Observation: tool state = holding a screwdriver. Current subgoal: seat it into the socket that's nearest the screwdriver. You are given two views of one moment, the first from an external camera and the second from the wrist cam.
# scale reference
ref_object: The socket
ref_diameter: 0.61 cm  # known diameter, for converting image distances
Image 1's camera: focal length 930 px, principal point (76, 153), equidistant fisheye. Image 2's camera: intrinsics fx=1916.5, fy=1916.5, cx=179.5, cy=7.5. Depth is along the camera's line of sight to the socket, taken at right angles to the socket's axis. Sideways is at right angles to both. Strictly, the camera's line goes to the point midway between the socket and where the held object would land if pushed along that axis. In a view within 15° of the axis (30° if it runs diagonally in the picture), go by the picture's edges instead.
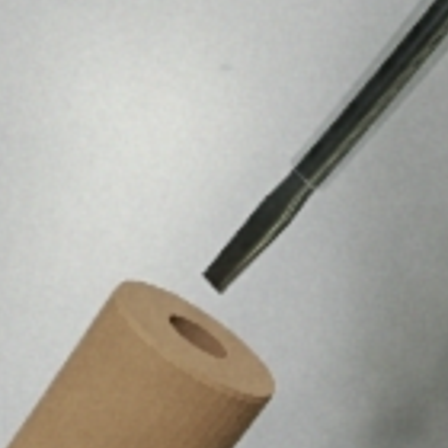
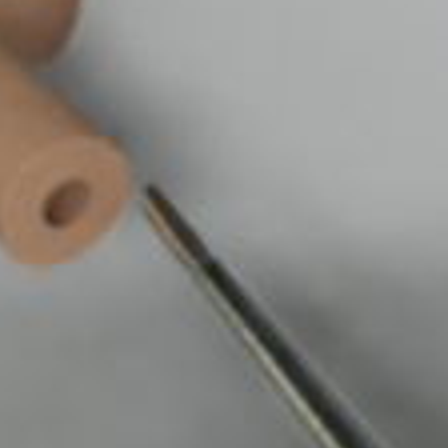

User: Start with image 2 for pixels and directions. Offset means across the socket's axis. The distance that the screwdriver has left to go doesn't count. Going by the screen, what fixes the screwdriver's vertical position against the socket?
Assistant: Bring it lower

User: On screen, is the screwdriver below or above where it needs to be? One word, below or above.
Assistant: above

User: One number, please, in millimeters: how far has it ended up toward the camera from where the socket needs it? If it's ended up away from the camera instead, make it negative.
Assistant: -5.4 mm

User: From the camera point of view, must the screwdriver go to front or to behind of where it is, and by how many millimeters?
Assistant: To front, 5.4 mm

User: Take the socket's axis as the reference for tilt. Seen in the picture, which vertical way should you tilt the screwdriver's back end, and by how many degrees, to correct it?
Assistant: Up, 7°
